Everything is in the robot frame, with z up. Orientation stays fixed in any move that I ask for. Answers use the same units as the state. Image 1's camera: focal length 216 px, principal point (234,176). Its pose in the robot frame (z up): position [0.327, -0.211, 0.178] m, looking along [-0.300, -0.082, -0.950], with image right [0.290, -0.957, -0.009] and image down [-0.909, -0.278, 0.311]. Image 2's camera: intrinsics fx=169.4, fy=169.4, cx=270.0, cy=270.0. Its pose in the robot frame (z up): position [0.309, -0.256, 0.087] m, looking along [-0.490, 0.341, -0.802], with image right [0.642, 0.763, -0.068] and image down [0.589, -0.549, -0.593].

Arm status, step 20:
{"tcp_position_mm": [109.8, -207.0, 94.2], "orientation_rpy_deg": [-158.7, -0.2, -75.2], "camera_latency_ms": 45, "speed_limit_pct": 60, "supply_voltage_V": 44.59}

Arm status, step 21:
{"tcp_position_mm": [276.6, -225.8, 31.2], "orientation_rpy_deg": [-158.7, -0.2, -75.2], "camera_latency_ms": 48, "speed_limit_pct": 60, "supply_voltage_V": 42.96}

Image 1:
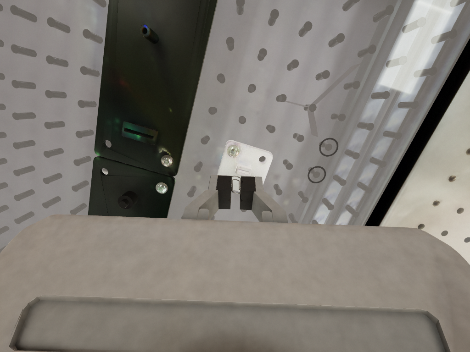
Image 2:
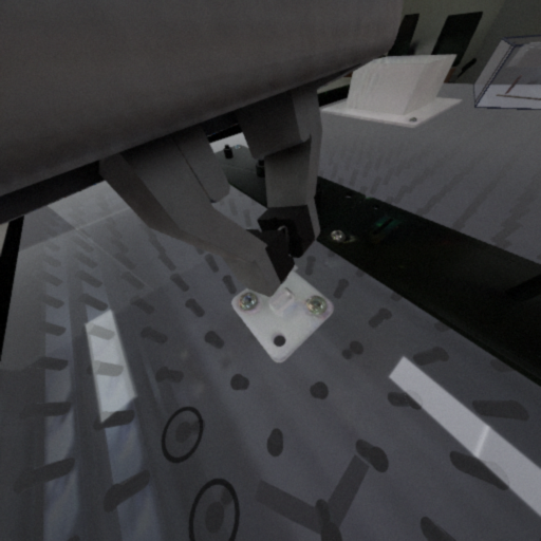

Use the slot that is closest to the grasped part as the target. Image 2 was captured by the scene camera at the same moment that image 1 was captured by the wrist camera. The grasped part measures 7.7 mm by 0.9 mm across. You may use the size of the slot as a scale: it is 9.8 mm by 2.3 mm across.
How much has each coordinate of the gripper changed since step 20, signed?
[166.8, -18.8, -63.0]
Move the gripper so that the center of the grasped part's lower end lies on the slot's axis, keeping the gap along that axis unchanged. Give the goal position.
[281.0, -230.8, 31.2]
